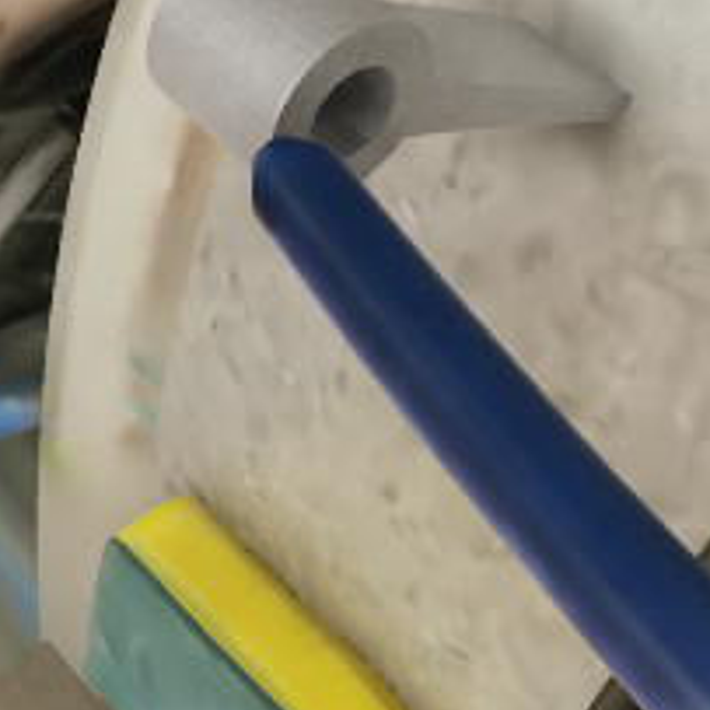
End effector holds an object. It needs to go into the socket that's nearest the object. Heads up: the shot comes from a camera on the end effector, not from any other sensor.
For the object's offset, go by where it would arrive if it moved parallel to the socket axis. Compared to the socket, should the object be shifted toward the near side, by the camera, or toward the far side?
Toward the far side, 10 mm.
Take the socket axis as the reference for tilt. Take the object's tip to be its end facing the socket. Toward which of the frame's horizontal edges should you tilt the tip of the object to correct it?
Toward the bottom edge
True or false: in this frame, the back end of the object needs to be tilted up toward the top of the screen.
True
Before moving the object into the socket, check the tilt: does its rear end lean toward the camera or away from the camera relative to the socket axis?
away
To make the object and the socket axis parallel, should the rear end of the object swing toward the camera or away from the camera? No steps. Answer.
toward
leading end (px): (273, 155)
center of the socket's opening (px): (354, 114)
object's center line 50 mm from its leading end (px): (575, 523)
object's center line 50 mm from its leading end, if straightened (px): (632, 456)
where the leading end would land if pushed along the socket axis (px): (260, 144)
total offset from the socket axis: 13 mm
